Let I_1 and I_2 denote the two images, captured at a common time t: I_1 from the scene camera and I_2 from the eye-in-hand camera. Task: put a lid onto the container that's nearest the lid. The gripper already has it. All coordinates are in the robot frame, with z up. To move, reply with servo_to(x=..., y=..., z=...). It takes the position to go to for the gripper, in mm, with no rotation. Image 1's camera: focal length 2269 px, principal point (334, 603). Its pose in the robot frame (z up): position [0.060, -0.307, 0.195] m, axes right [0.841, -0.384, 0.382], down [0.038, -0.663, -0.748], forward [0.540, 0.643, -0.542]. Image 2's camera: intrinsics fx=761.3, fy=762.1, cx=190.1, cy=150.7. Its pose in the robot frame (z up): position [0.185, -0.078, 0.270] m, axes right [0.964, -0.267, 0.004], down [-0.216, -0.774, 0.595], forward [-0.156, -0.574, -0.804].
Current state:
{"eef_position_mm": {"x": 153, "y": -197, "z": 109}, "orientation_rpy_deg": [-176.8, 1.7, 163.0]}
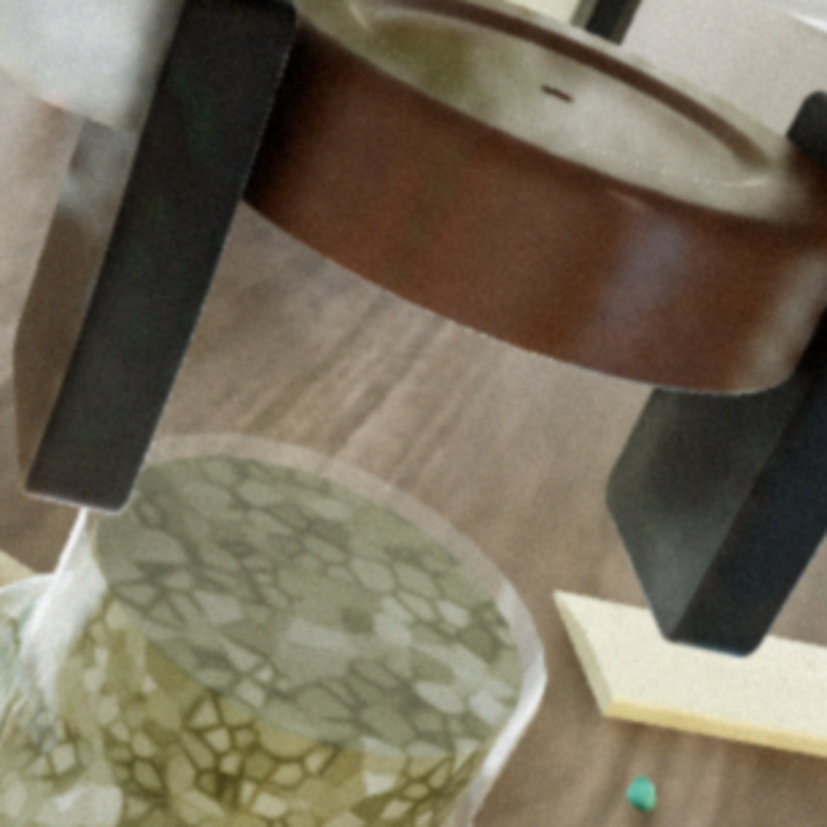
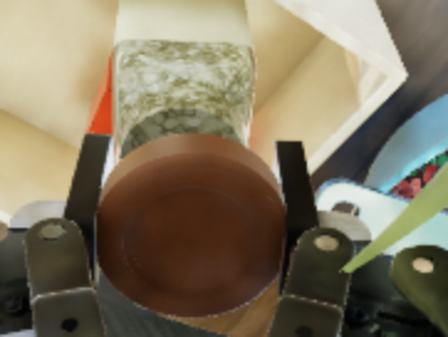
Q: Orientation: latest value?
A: [-176.8, 1.7, 163.0]
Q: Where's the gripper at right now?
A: {"x": 153, "y": -197, "z": 109}
